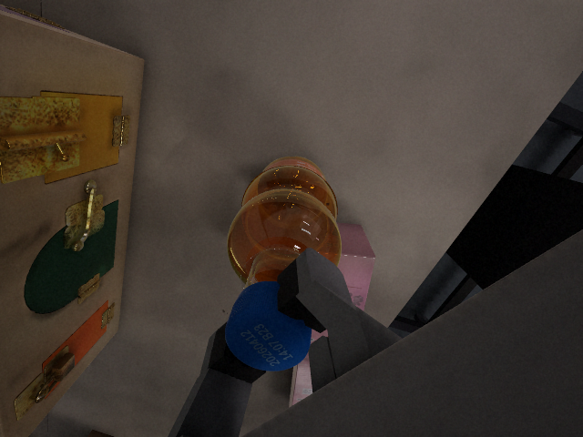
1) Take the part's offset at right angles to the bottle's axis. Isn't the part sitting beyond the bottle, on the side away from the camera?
Yes
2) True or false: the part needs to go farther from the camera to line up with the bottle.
False
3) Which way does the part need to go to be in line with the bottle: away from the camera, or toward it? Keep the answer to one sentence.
It needs to go toward the camera.
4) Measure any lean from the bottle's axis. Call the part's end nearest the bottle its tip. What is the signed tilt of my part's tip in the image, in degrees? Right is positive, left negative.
3°
